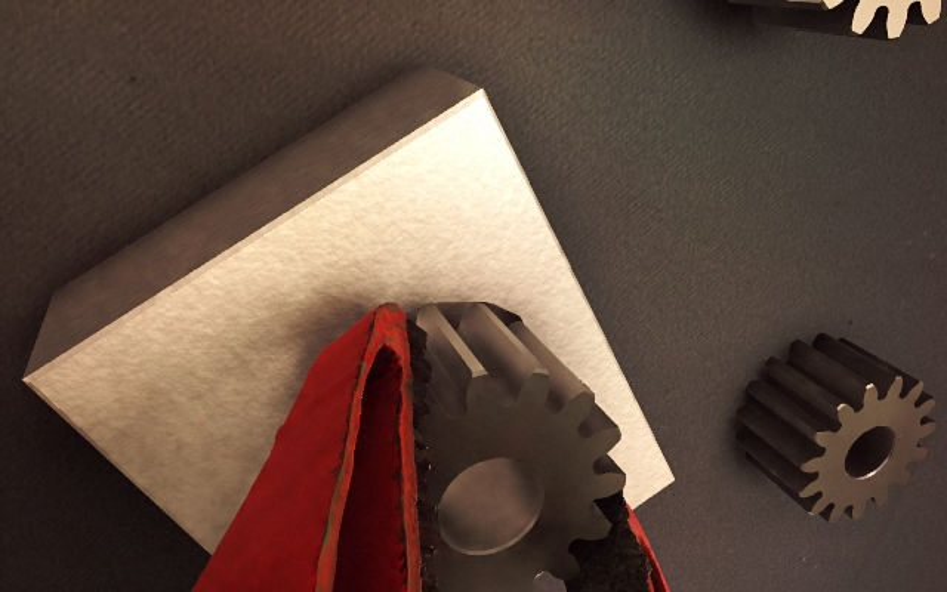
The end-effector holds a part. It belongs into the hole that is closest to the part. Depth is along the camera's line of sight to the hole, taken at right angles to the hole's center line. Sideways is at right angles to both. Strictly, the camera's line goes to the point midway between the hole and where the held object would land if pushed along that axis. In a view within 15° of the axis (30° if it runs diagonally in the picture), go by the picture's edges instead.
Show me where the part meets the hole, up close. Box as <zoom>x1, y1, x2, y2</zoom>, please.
<zoom>210, 142, 660, 592</zoom>
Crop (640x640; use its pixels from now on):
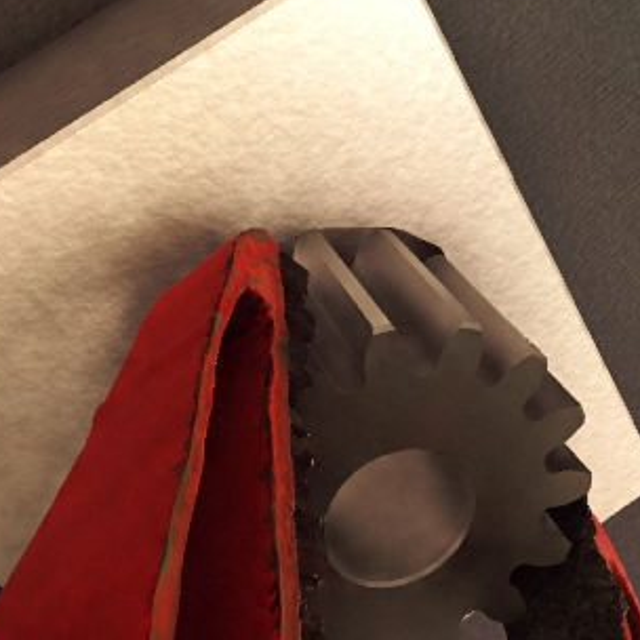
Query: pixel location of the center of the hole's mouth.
[334, 396]
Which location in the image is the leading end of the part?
[326, 392]
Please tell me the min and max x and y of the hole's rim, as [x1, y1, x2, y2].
[148, 227, 500, 547]
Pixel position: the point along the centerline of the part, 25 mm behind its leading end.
[399, 517]
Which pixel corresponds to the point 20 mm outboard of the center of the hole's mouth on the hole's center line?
[392, 496]
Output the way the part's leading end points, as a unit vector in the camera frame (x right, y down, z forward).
[-0.32, -0.34, 0.88]
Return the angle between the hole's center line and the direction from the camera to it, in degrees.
37 deg
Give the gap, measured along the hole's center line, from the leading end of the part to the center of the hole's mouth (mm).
2.5 mm
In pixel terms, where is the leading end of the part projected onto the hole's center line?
[340, 408]
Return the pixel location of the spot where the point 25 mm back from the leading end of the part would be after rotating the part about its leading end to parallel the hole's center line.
[404, 526]
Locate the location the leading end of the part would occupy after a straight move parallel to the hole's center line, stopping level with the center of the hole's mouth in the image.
[320, 381]
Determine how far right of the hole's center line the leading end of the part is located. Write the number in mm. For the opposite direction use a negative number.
-0.5
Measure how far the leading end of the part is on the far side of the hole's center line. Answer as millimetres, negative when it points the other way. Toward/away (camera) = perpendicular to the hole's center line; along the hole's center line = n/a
-3.0
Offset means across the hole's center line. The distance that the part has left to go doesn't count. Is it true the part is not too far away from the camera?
Yes
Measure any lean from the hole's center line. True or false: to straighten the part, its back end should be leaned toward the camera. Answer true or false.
false
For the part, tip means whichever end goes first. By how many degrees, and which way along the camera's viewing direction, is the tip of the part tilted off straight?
3° away from the camera
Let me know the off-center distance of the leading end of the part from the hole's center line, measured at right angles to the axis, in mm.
3.0 mm
